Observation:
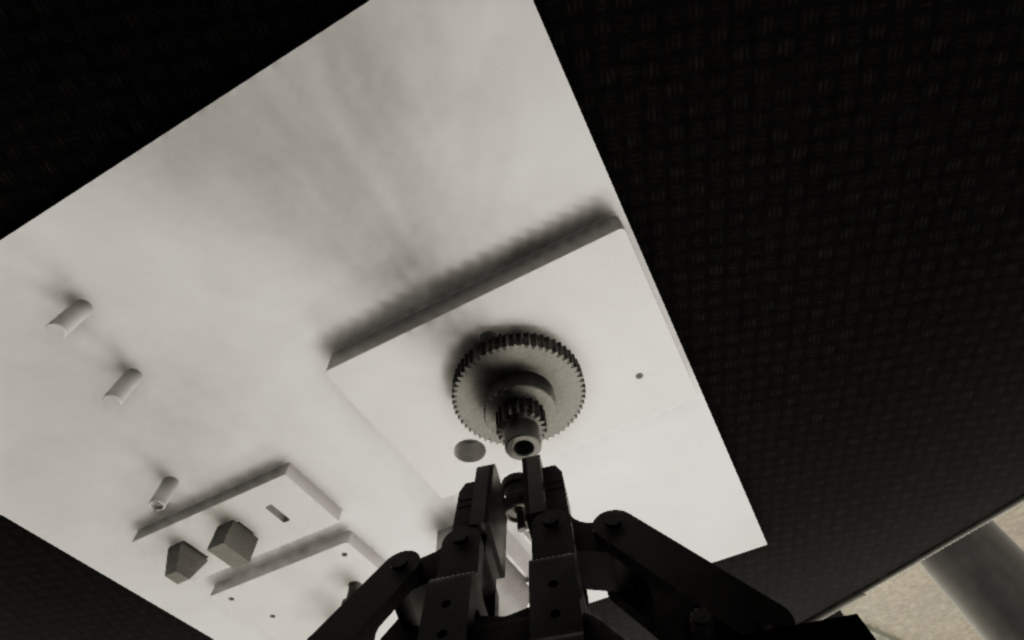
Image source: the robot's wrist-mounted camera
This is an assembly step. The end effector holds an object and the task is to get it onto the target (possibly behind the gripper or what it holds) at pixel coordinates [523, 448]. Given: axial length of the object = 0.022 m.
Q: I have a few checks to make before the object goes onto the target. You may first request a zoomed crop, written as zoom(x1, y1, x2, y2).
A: zoom(460, 430, 590, 560)
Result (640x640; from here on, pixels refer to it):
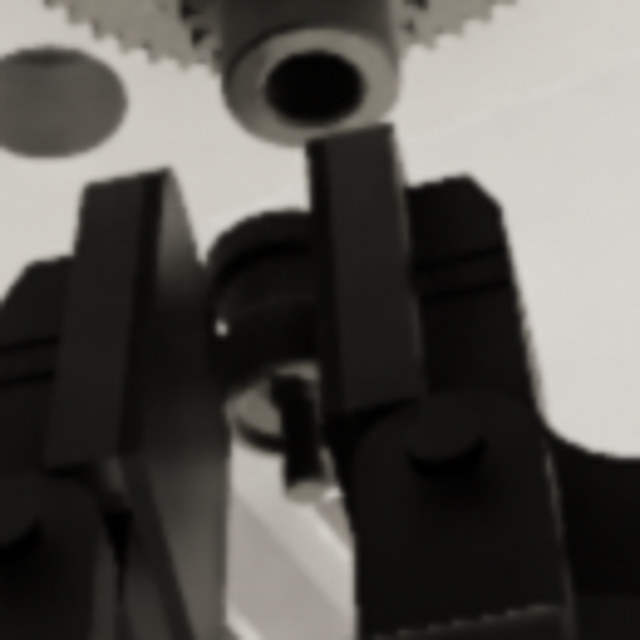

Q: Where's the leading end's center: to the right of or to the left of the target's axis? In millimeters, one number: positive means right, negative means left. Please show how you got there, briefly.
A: Leading end at (285, 260), target at (312, 90)
Gap along the axis ≈ 12.9 mm
Pushed straight on, it lands at (276, 141)
Its miss has a component of 40.2 px left
Scale that way ≈ 11.7 px/mm
Offset = 40.2 / 11.7 = 3.4 mm
Final answer: -3.4

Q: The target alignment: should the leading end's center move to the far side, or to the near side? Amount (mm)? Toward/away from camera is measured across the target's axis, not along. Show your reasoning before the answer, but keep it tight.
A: Leading end at (285, 260), target at (312, 90)
Gap along the axis ≈ 12.9 mm
Pushed straight on, it lands at (276, 141)
Its miss has a component of 47.3 px to the far side
Scale that way ≈ 8.21 px/mm
Offset = 47.3 / 8.21 = 5.8 mm
Final answer: 5.8 mm to the near side
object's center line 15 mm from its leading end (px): (299, 418)
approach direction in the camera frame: [-0.05, -0.55, 0.84]
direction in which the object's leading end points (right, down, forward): [-0.06, -0.57, 0.82]
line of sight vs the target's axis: 47°
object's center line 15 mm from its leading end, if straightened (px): (297, 414)
